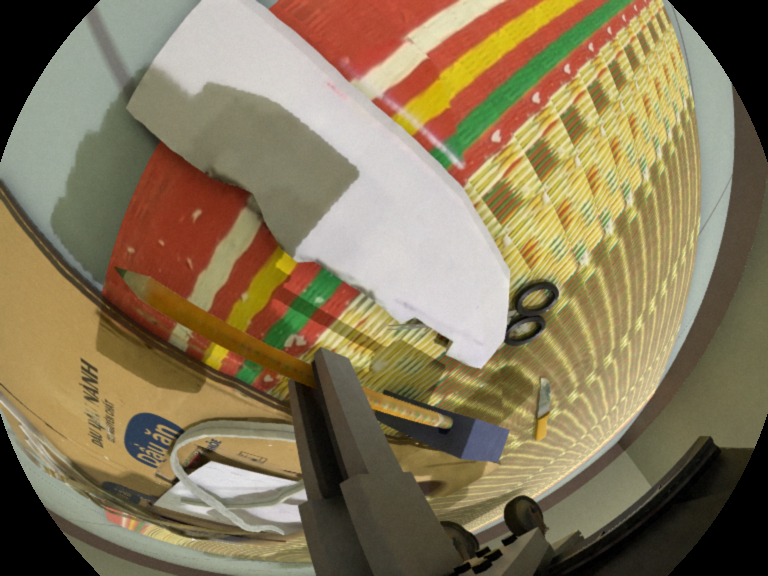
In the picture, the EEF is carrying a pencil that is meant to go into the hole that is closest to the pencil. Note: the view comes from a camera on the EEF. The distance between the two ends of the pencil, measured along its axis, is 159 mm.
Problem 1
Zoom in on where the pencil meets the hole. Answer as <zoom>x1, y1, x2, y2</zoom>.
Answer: <zoom>390, 370, 490, 470</zoom>
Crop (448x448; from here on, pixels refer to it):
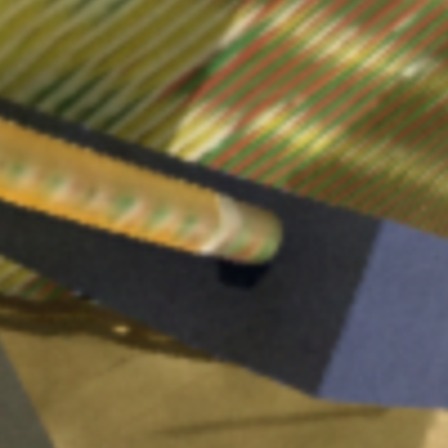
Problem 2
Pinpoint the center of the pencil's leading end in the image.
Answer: (261, 238)
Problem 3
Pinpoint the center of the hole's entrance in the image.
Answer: (243, 256)
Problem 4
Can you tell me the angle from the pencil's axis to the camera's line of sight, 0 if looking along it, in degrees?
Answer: 34°
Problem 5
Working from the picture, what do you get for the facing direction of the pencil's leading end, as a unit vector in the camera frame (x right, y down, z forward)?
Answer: [0.70, 0.49, 0.52]
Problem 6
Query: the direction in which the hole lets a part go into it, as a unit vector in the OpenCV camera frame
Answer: [0.70, 0.50, 0.50]
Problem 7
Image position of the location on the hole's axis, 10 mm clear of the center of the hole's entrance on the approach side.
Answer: (197, 243)
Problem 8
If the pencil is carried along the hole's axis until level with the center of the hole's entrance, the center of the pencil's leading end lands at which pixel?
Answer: (273, 241)
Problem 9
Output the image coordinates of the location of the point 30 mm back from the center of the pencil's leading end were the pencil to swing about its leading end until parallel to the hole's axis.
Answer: (104, 188)
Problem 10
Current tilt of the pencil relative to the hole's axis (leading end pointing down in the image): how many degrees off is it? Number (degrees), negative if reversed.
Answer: -1
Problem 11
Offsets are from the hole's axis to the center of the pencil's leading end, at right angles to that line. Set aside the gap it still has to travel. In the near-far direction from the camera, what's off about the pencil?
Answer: It's too near the camera.
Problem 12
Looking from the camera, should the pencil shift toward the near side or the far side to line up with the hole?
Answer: Far side
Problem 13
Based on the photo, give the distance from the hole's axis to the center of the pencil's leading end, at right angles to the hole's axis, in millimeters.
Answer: 4.5 mm
